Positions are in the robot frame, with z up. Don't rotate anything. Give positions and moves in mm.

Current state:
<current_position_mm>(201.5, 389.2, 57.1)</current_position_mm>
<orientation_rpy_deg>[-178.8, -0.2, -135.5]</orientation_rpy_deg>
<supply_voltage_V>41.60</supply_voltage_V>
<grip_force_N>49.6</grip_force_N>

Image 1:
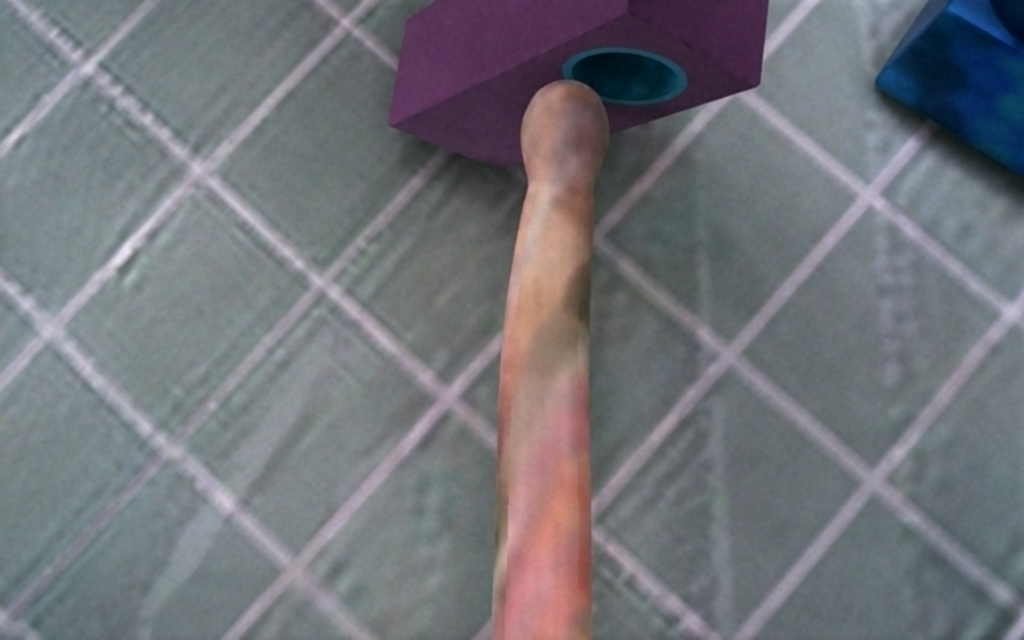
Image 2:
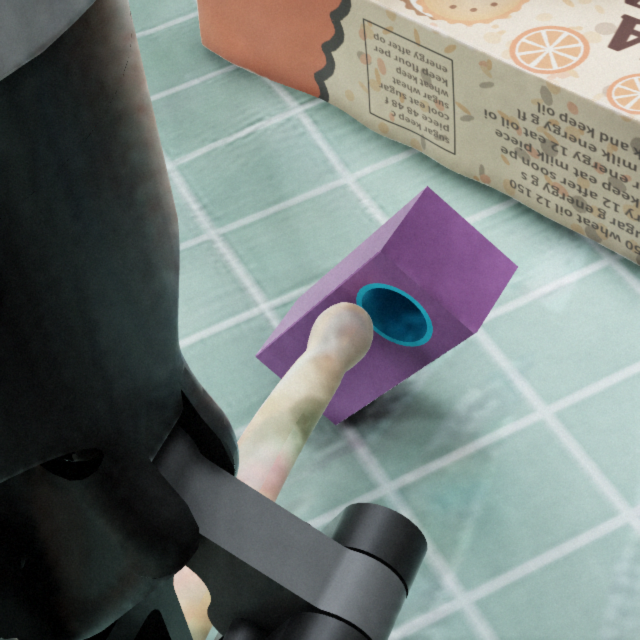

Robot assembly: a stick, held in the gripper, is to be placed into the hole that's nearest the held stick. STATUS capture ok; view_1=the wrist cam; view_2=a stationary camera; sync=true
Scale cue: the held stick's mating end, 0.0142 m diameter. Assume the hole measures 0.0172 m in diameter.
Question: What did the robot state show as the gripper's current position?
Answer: (201.5, 389.2, 57.1)
